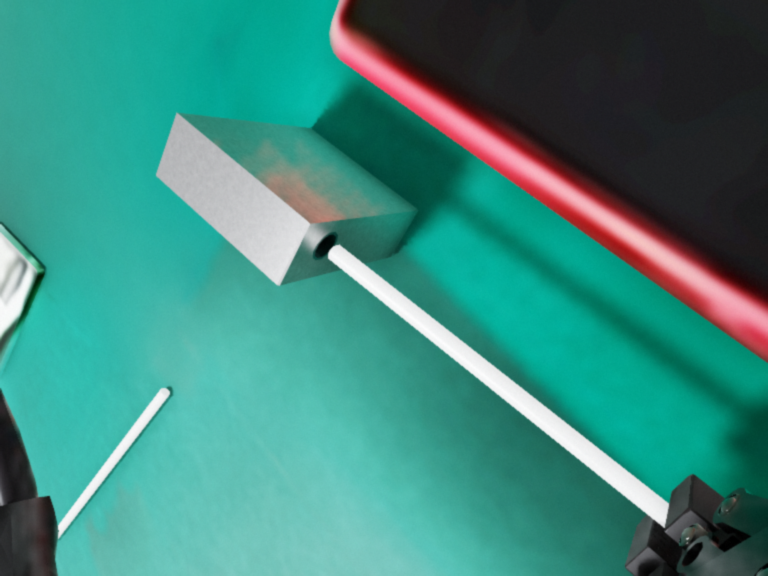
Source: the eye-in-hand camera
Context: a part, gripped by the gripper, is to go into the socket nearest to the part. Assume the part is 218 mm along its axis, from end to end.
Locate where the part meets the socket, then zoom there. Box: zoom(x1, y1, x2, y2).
zoom(300, 200, 410, 310)
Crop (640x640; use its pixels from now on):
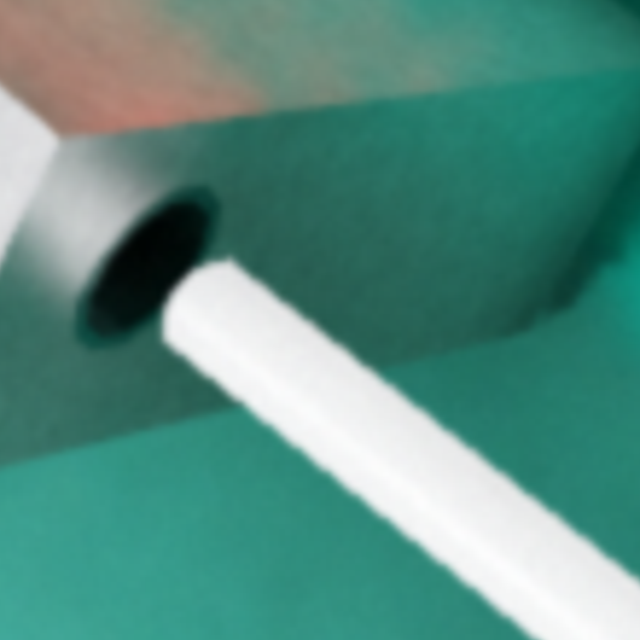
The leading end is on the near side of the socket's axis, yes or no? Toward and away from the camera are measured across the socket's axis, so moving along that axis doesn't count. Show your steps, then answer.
Leading end at (190, 295), socket at (148, 268)
Gap along the axis ≈ 1.3 mm
Pushed straight in, it lands at (170, 278)
Its miss has a component of 23.4 px to the far side
Scale that way ≈ 9.4 px/mm
Offset = 23.4 / 9.4 = 2.5 mm
Answer: no
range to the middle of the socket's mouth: 14.7 cm
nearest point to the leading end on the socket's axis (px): (168, 285)
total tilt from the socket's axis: 2°
